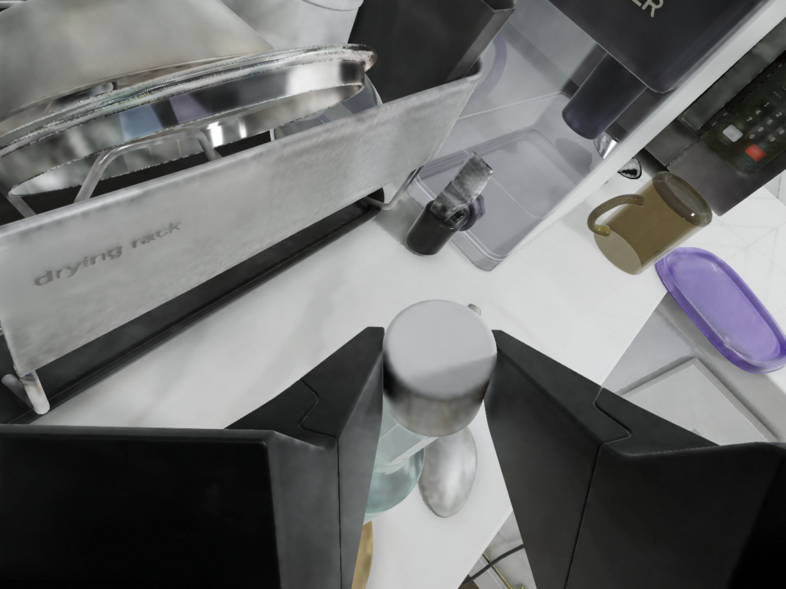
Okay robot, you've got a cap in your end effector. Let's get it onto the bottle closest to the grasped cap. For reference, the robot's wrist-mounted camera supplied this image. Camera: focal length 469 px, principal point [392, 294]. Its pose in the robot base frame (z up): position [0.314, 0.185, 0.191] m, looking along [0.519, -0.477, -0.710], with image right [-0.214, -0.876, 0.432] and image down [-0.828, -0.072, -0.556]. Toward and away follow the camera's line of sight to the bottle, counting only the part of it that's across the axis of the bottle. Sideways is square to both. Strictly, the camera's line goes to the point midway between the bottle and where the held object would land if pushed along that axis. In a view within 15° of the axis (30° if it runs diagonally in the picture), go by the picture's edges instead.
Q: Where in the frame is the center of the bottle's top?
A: [419, 403]
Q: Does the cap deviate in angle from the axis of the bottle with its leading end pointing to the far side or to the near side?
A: far side
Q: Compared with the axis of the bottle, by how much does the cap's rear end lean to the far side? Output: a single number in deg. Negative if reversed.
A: -21
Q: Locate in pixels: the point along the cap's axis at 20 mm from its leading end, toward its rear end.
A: [439, 347]
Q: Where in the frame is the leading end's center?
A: [432, 388]
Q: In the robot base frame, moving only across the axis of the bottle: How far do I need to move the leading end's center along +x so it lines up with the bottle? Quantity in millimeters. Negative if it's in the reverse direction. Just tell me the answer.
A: -0.6
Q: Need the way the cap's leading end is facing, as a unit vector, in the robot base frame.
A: [-0.05, -0.44, -0.90]
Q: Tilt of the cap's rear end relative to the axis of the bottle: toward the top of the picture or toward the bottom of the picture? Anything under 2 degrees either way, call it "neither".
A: up
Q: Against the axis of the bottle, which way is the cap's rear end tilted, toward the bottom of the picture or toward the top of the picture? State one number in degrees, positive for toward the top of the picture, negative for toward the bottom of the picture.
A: 15
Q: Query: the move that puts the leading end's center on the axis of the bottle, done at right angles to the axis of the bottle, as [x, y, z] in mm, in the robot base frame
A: [-0.6, -0.6, 0.0]
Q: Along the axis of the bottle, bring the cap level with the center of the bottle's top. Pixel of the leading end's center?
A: [417, 401]
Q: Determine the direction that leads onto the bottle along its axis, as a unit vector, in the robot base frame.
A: [0.00, 0.00, -1.00]
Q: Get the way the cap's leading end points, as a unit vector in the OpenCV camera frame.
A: [0.00, 0.57, 0.82]
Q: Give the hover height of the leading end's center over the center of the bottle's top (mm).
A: 7.7 mm
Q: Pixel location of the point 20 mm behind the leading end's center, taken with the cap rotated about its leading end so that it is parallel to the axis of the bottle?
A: [481, 347]
